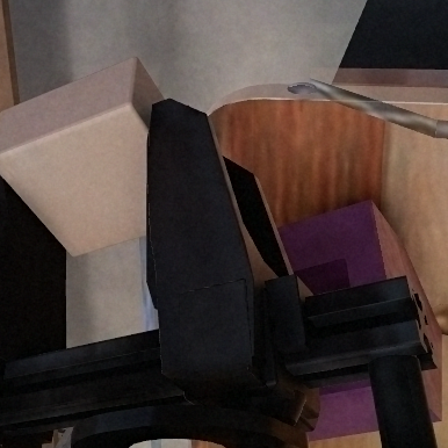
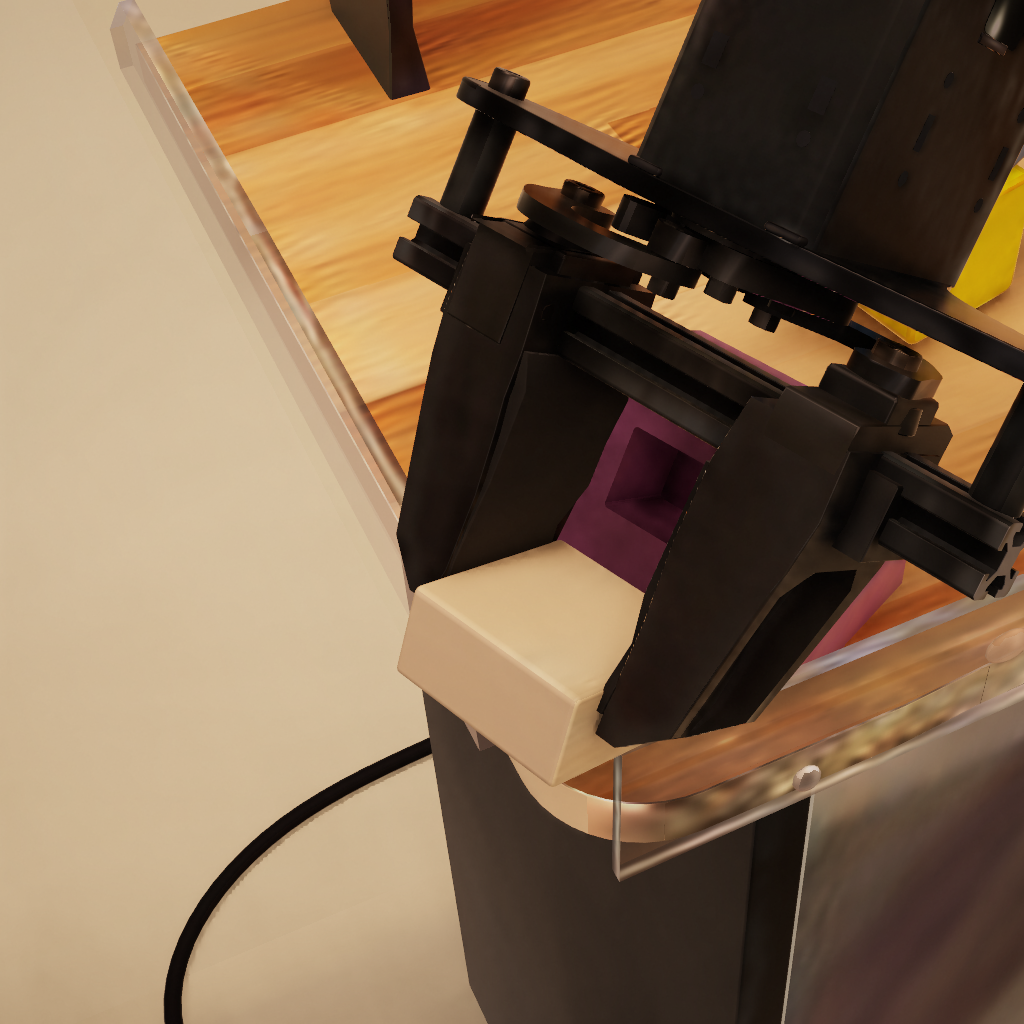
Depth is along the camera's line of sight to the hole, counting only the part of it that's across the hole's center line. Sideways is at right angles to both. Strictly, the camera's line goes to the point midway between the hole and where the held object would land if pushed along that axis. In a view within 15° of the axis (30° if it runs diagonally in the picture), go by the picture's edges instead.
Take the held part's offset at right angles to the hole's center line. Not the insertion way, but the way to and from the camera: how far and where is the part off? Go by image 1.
15 mm too far from the camera
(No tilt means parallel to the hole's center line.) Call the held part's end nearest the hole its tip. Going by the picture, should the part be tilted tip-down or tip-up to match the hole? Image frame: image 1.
tip-up
